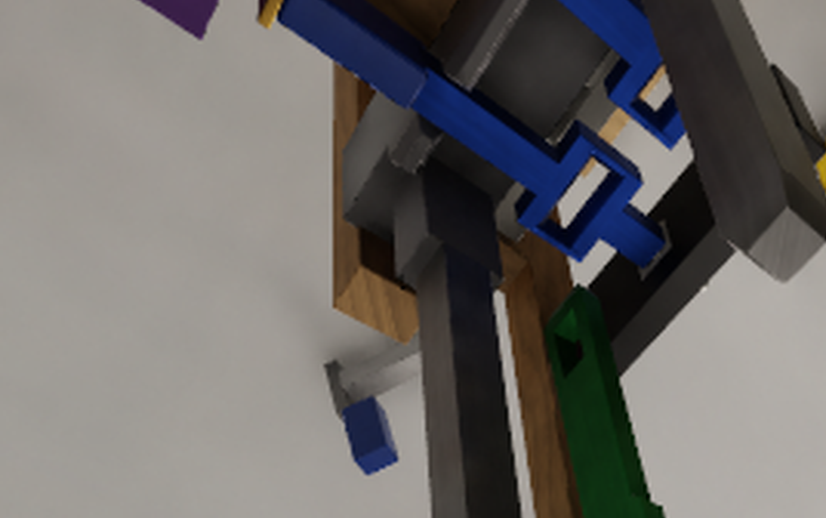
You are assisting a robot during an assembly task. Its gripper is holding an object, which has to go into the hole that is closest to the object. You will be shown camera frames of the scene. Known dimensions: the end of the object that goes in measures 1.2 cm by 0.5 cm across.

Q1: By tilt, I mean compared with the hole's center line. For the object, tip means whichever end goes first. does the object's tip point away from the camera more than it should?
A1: no
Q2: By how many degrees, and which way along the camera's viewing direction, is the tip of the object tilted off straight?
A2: 3° toward the camera
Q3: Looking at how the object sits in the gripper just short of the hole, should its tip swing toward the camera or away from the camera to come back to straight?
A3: Its tip should swing 3° away from the camera.
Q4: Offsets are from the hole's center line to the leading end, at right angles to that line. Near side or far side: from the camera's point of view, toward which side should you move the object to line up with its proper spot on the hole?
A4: Near side
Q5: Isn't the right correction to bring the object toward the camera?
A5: Yes
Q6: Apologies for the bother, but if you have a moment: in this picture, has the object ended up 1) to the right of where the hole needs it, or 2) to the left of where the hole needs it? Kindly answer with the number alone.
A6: 2
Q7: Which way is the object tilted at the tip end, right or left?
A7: Left
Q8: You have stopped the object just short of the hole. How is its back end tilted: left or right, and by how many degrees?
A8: Right, 2°
